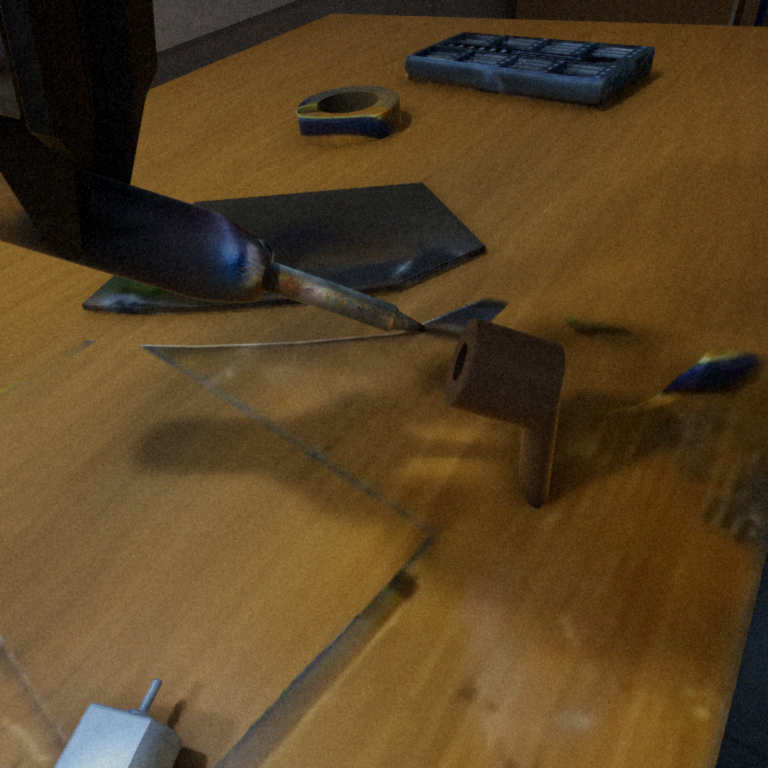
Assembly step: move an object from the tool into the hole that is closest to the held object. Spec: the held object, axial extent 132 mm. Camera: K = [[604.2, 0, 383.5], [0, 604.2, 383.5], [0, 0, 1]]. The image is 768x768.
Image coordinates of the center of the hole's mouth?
[460, 361]
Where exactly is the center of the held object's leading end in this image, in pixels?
[427, 330]
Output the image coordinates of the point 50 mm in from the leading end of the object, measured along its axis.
[225, 268]
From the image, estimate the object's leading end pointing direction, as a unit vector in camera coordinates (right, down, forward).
[0.95, 0.28, 0.11]
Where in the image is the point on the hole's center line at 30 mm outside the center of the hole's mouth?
[336, 325]
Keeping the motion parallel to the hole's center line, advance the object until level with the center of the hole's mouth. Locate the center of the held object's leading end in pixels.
[460, 340]
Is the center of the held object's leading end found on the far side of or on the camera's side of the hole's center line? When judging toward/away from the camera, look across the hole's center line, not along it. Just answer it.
far side
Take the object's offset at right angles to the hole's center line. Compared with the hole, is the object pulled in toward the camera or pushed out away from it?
Pushed out
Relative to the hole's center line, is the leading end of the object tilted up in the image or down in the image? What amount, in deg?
0°
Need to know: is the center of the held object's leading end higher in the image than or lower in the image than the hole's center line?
higher
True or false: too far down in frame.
False
